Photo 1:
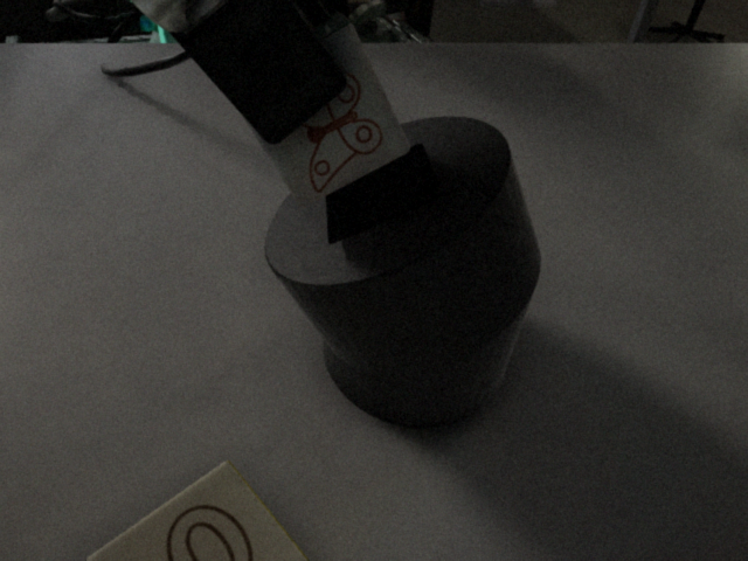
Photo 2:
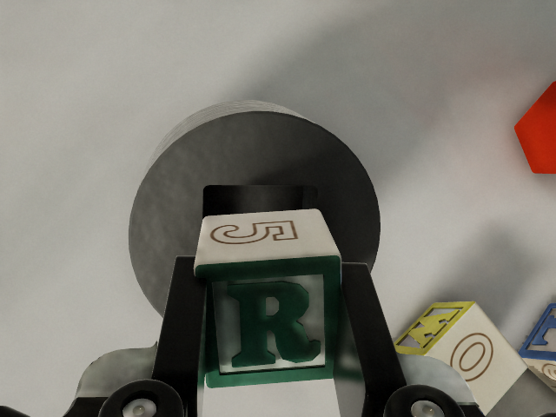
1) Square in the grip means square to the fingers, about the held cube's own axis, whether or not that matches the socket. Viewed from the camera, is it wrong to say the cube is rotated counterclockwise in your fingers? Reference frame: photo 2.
No
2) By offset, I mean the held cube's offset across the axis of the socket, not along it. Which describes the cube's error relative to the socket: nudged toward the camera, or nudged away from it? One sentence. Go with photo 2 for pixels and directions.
It's nudged away from the camera.
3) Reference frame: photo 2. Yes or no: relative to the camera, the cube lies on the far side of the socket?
Yes
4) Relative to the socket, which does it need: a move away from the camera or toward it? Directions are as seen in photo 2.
toward
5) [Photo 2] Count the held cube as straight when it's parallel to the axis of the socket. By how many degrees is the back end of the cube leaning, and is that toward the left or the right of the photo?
6°, toward the left.
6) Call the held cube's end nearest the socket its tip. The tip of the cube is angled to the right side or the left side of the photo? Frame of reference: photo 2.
It is angled to the right side.
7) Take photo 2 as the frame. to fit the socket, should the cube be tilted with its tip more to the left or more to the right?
left
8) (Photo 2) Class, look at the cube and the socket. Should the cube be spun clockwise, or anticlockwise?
clockwise
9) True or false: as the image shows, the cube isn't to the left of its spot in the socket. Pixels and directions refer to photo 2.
False
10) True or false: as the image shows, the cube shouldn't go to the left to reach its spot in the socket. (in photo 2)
True
